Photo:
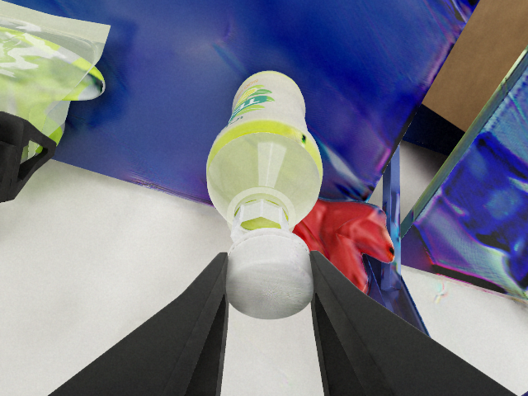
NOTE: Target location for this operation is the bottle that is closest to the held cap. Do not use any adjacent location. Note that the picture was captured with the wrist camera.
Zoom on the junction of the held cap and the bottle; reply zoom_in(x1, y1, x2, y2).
zoom_in(170, 150, 340, 320)
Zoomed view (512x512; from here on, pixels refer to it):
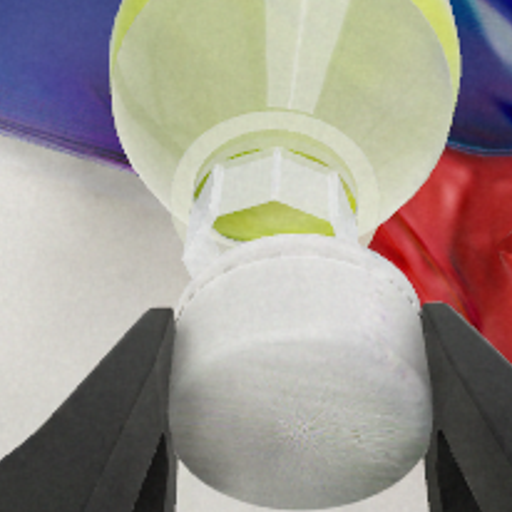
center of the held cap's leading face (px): [299, 329]
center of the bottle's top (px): [272, 264]
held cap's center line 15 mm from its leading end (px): [300, 425]
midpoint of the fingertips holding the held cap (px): [298, 344]
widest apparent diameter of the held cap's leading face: 247 px
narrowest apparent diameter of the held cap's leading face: 179 px
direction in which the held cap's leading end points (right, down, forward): [0.01, -0.56, 0.83]
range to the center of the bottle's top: 13.6 cm
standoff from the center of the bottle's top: 15.4 mm
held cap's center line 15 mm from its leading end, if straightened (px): [298, 421]
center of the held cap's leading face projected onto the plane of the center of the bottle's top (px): [299, 253]
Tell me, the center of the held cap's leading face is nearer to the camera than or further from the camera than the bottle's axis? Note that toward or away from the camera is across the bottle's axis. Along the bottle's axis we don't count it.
nearer
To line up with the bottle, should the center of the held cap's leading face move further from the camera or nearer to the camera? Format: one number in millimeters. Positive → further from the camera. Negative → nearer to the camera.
2.0
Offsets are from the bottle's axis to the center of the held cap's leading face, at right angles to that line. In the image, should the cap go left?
Yes
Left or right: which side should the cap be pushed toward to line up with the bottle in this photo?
left
